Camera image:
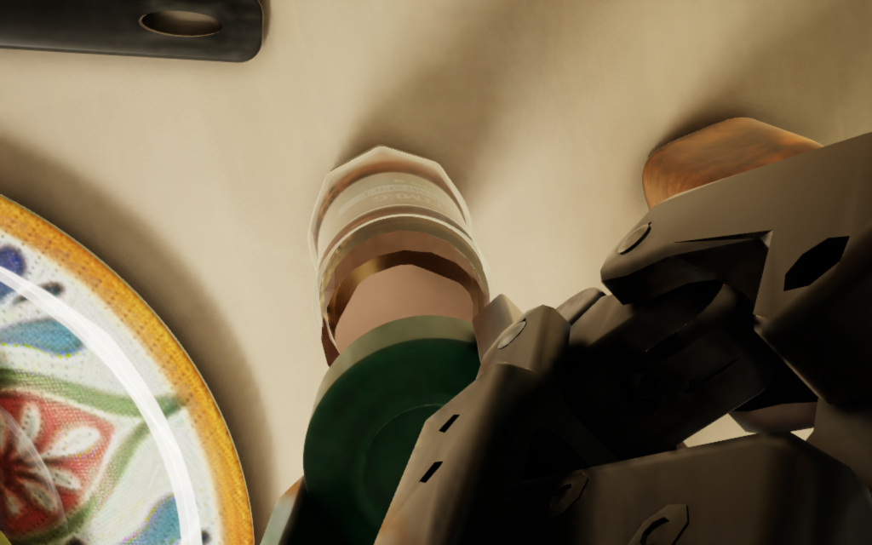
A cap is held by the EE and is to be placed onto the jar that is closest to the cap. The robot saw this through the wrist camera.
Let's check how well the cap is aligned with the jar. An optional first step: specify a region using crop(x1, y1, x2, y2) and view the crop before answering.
crop(160, 95, 610, 545)
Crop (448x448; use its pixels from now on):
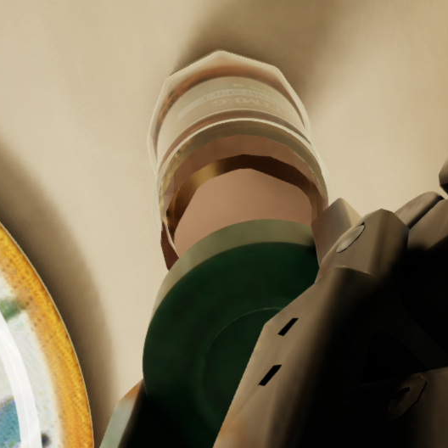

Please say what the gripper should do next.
Swing the cap's back end 2° to the far side, pivoting on its leading end. Move the cap 5.1 mm to the near side. Then push it straight on.
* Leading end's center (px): (266, 328)
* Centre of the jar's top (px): (246, 239)
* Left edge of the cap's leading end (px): (153, 349)
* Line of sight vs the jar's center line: 20°
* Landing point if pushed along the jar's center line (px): (253, 261)
